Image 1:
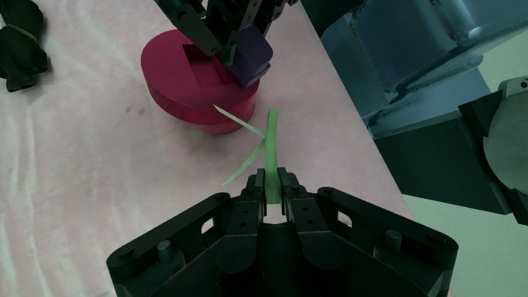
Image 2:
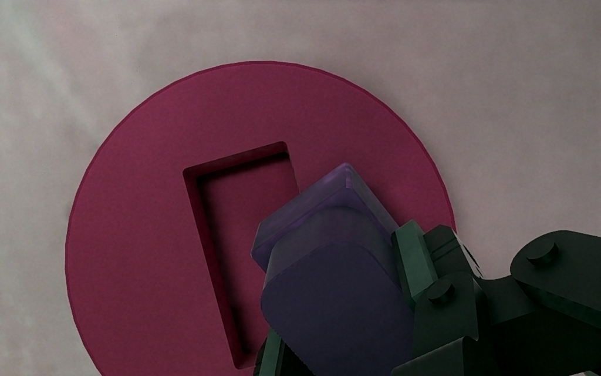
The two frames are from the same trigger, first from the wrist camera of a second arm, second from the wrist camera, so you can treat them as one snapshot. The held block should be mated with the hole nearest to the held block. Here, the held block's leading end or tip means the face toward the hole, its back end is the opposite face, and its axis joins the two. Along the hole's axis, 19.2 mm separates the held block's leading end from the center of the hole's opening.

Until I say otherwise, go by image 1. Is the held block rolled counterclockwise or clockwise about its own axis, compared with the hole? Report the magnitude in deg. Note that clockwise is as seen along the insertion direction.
21° counterclockwise

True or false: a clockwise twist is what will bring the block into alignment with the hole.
True

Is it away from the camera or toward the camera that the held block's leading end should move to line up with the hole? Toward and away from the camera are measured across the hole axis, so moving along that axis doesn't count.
Away

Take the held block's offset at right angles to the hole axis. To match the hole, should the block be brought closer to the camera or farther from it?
Farther

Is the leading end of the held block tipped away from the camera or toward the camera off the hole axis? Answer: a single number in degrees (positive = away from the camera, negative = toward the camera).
25

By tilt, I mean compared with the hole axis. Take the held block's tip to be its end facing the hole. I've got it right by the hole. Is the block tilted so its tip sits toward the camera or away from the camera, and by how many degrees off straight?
Tip away from the camera, 25°
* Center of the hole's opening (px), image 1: (206, 63)
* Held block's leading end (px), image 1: (237, 56)
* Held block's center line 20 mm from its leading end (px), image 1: (241, 46)
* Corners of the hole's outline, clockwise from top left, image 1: (181, 44), (211, 43), (231, 84), (199, 87)
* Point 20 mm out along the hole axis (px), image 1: (206, 47)
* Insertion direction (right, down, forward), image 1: [-0.29, 0.46, 0.84]
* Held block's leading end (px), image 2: (368, 275)
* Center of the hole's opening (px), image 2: (261, 253)
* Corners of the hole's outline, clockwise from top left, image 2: (181, 169), (285, 139), (342, 339), (235, 371)
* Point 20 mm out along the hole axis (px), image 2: (255, 255)
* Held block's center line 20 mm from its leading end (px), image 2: (372, 313)
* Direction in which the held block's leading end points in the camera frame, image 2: [0.05, -0.34, 0.94]
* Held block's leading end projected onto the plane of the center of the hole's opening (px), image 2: (361, 271)
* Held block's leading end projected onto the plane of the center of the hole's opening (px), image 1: (235, 71)

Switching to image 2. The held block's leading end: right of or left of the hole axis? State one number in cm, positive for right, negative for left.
3.21

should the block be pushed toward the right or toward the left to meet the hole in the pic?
toward the left

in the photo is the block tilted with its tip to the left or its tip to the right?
right

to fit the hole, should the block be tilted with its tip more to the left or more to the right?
left
